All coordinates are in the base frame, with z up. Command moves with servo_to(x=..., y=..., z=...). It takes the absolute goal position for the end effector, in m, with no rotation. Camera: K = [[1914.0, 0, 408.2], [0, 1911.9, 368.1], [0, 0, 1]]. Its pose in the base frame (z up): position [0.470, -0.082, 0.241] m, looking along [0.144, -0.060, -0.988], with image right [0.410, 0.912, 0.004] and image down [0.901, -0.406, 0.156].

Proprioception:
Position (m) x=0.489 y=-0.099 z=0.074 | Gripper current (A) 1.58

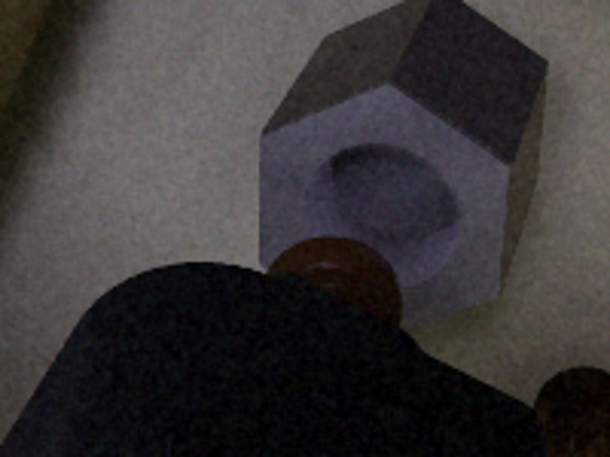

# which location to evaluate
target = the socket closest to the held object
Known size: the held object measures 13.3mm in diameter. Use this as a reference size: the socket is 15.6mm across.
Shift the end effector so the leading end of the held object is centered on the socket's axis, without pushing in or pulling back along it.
servo_to(x=0.488, y=-0.096, z=0.075)
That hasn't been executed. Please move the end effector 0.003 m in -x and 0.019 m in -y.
servo_to(x=0.486, y=-0.118, z=0.074)
